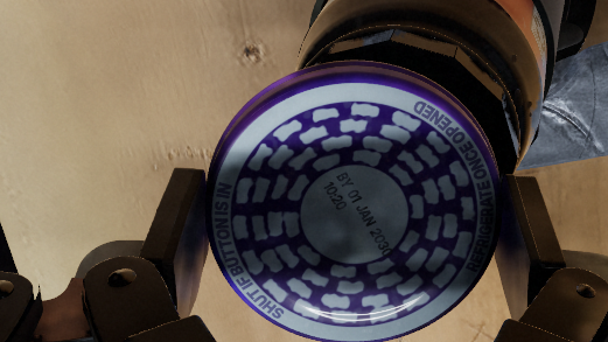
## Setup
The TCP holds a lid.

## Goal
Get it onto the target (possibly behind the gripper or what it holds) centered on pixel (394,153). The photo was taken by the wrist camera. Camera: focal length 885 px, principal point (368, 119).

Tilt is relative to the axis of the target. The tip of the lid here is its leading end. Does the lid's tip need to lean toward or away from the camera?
It needs to lean toward the camera.
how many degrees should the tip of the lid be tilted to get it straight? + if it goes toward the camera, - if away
+11°
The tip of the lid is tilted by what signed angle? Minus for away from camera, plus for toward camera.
-11°
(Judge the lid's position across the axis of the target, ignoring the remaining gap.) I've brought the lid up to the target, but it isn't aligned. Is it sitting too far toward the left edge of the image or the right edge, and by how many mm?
The left edge, 5.1 mm
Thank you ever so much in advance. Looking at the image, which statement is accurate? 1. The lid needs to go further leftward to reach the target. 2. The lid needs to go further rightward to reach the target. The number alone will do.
2
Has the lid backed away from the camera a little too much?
Yes
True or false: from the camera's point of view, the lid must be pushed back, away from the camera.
False
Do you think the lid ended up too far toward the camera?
No
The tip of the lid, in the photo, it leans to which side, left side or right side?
left
